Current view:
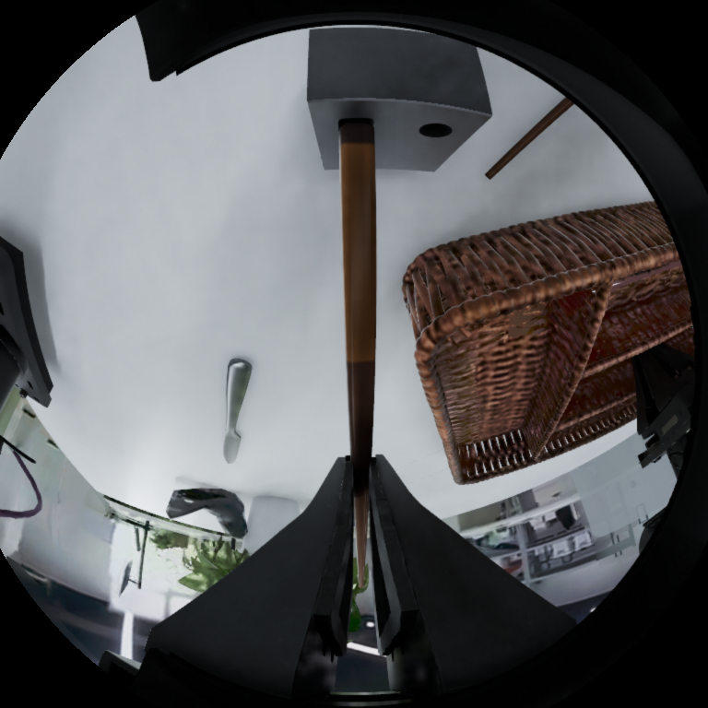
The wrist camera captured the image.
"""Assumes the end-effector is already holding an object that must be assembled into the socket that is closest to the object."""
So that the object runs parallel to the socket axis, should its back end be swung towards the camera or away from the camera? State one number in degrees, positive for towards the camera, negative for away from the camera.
6

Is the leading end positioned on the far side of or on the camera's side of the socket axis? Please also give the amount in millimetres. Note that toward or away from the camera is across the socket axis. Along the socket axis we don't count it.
2.3 mm to the camera's side

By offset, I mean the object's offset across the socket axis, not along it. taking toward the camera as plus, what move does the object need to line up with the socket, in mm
-2.3 mm

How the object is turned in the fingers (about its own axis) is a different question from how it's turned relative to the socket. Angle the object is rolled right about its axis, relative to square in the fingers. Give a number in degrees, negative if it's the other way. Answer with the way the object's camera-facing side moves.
6

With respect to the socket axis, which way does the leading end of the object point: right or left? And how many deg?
1° right

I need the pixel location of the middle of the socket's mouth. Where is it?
x=355, y=126

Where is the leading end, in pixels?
x=356, y=128

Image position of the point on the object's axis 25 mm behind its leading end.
x=358, y=229

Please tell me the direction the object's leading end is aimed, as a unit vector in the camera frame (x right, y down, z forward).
[-0.02, -0.91, -0.41]

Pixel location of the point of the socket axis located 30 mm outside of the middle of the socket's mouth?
x=360, y=243

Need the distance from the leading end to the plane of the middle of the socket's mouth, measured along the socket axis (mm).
1.8

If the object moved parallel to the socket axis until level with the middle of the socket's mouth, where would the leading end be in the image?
x=355, y=121
